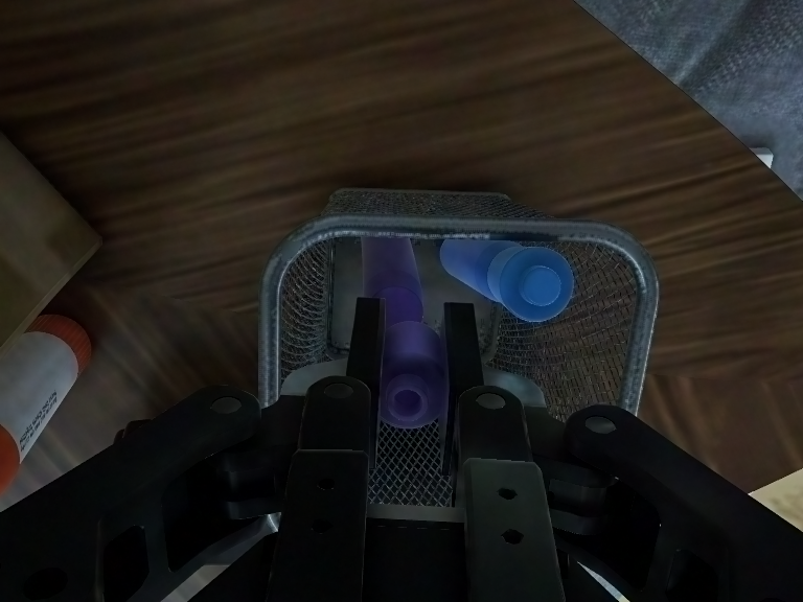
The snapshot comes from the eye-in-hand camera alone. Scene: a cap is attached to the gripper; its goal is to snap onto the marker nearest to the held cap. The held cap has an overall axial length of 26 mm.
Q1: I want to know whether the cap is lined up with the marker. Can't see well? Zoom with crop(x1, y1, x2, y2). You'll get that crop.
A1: crop(290, 270, 480, 460)
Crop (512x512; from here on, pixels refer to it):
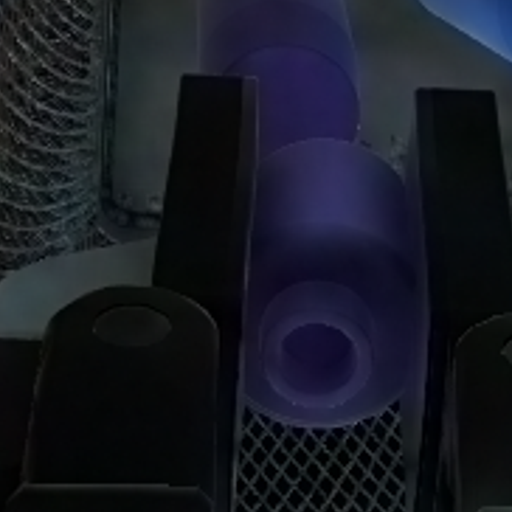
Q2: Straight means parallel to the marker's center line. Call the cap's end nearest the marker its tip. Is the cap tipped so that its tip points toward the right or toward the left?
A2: Its tip points toward the right.
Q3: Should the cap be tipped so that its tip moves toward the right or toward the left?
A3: Its tip should move toward the left.
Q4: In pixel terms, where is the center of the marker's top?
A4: (283, 118)
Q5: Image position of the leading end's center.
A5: (324, 217)
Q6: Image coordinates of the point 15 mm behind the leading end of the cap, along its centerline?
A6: (321, 294)
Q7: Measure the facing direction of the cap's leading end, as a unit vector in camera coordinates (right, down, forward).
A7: [0.02, -0.36, 0.93]
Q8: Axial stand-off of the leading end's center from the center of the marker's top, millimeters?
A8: 28.2 mm
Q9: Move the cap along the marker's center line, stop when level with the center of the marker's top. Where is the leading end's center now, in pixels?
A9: (300, 104)
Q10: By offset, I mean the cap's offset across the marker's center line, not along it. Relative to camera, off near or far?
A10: Near
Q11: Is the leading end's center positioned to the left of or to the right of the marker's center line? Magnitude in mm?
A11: 1.9 mm right
